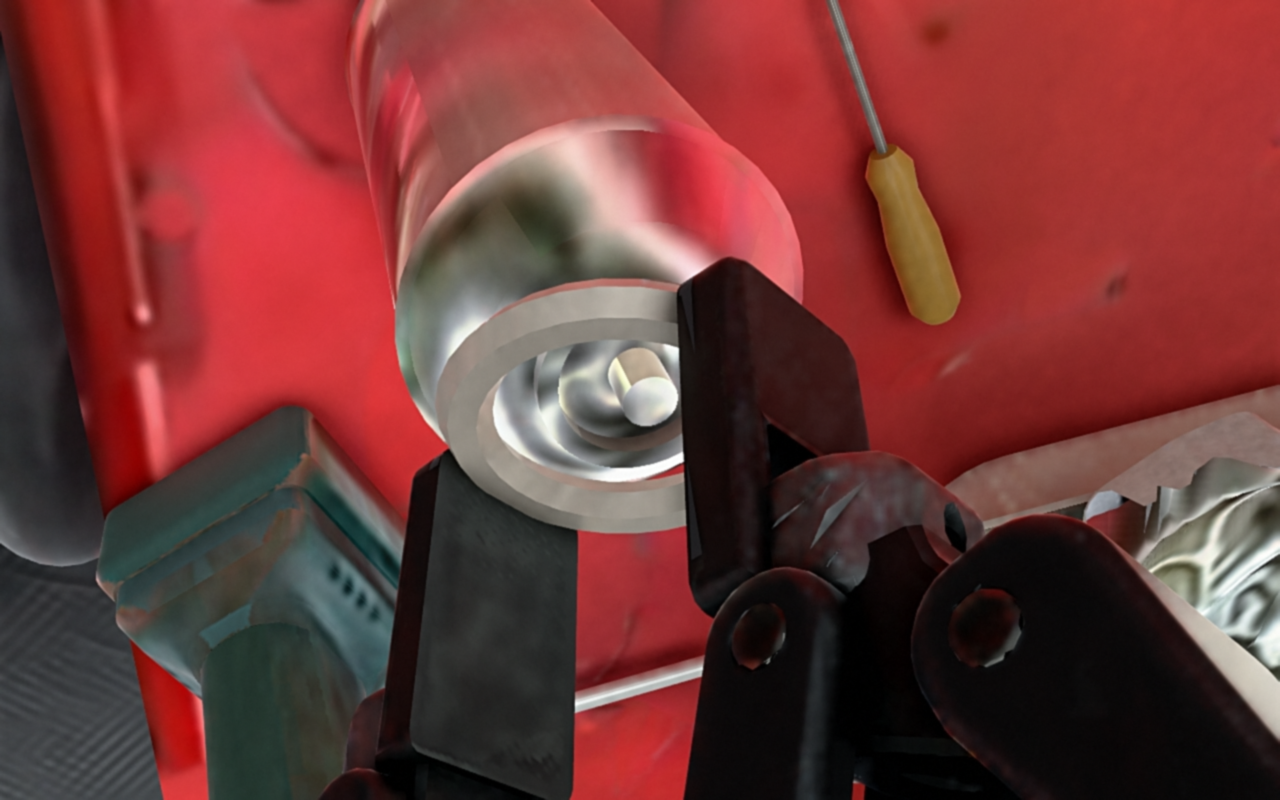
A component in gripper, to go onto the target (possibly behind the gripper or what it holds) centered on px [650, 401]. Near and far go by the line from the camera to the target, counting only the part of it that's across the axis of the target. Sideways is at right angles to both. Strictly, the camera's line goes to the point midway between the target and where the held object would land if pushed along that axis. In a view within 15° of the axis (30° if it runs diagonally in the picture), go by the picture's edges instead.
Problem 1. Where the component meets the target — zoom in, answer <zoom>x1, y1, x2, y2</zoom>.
<zoom>180, 0, 880, 700</zoom>
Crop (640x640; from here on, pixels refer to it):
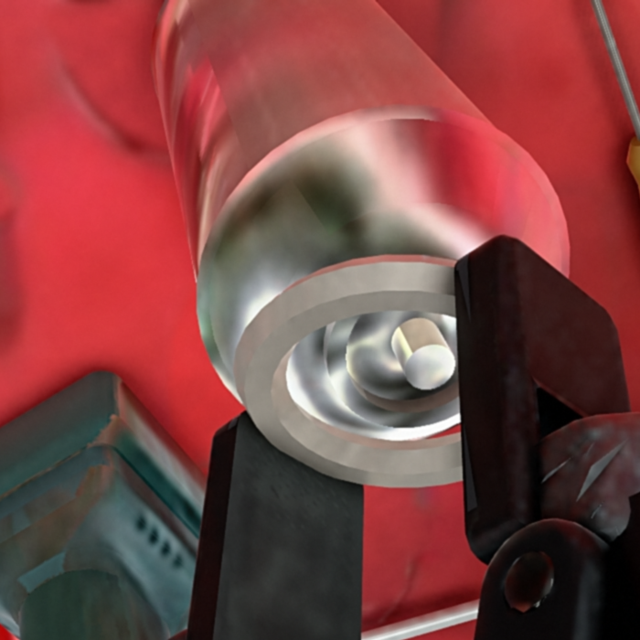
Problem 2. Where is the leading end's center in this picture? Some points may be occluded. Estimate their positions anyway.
(403, 364)
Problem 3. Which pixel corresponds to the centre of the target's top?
(430, 367)
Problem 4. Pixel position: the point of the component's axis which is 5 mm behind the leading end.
(402, 396)
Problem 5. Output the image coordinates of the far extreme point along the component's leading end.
(459, 451)
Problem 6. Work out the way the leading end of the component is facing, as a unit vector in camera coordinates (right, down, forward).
[0.00, -0.76, 0.64]
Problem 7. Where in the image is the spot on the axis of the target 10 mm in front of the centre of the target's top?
(448, 402)
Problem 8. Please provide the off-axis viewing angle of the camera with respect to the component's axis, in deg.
49.8°
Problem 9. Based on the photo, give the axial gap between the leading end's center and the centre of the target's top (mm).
24.8 mm
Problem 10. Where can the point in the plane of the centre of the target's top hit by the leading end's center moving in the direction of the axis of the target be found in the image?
(360, 276)
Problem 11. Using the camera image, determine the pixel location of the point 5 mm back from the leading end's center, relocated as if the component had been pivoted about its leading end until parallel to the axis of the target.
(413, 385)
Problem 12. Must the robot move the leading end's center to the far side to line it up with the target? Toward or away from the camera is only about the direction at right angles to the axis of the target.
Yes
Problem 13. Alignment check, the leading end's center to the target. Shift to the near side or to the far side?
Far side
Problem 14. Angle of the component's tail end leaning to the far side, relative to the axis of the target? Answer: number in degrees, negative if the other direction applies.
11.8
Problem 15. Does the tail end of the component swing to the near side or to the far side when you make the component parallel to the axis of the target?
Near side
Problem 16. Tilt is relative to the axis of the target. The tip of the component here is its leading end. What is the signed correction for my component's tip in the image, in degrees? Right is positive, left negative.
-20.2°
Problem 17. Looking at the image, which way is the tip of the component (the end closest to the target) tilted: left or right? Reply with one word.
right
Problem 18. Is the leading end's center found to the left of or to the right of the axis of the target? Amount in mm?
Left, 3.2 mm
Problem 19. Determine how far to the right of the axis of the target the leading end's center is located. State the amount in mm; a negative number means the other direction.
-3.2
